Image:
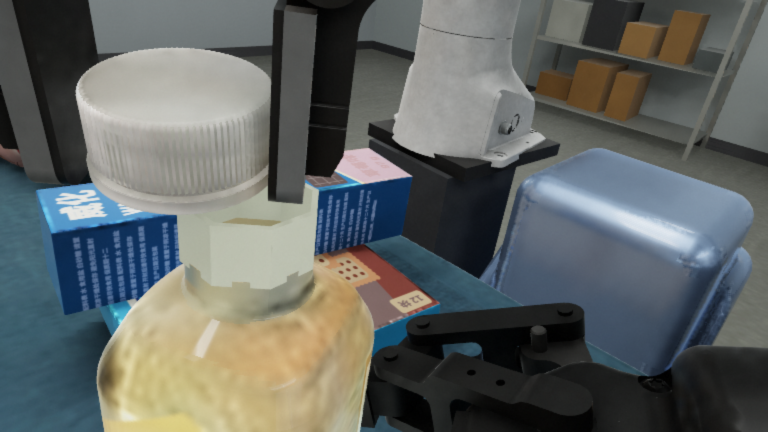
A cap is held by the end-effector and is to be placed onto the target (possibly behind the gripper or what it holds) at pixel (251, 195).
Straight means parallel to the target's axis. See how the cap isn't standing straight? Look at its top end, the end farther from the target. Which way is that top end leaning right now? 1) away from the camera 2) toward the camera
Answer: 2
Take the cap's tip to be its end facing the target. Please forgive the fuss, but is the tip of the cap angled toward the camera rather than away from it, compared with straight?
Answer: No
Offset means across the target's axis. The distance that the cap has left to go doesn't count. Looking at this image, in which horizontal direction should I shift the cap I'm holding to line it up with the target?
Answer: To the right.
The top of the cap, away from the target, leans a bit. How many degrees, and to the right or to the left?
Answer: 2° to the left
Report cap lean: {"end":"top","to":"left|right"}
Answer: {"end":"top","to":"left"}
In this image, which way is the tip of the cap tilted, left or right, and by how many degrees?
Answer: Right, 2 degrees
